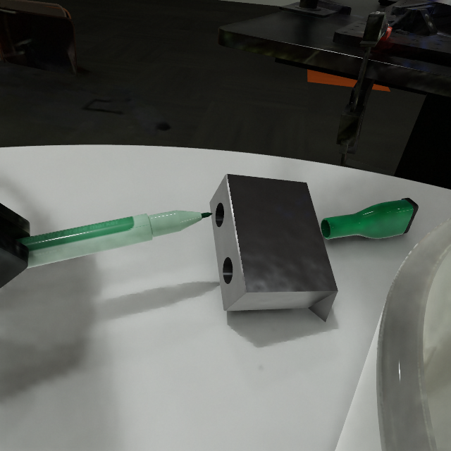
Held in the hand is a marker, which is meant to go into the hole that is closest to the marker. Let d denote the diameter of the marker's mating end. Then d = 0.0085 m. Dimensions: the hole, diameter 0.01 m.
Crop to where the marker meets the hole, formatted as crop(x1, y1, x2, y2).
crop(130, 160, 250, 280)
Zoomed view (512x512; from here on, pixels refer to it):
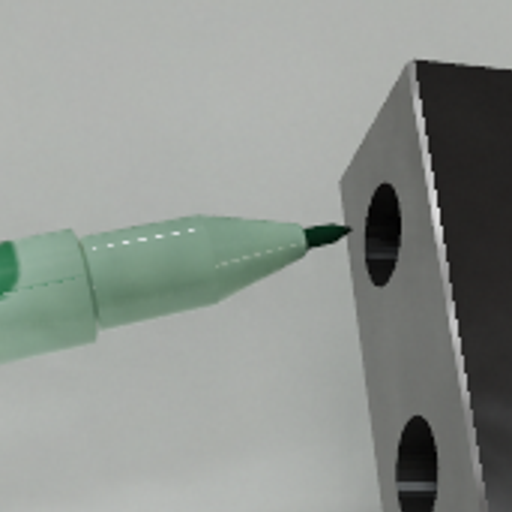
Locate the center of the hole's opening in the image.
(382, 234)
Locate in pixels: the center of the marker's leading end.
(354, 228)
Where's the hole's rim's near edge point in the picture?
(400, 236)
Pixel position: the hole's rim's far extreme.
(364, 233)
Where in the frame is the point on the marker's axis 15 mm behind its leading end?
(195, 262)
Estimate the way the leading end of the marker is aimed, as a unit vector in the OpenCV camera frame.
[0.93, -0.21, 0.29]
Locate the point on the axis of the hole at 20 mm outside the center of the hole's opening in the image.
(175, 221)
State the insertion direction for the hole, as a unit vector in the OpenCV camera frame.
[0.93, 0.05, 0.36]
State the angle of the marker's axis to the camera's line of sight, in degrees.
75
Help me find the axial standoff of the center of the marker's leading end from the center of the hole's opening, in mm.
4.4
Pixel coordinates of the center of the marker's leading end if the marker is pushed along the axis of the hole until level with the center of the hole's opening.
(399, 231)
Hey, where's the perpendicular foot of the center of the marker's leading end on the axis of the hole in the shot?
(338, 231)
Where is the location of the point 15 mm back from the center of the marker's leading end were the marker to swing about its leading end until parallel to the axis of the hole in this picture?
(194, 217)
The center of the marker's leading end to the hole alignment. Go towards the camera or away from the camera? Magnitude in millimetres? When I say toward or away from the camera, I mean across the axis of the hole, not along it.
4.7 mm away
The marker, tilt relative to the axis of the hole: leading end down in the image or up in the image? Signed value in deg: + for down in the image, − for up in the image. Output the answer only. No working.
-15
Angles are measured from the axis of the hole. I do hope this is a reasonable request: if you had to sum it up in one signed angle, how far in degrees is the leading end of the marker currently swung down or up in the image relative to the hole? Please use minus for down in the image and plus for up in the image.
+15°
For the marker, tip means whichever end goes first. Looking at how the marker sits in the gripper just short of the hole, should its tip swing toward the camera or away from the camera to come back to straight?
Its tip should swing 3° away from the camera.
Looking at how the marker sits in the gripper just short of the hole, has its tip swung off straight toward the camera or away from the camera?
Its tip has swung 3° toward the camera.
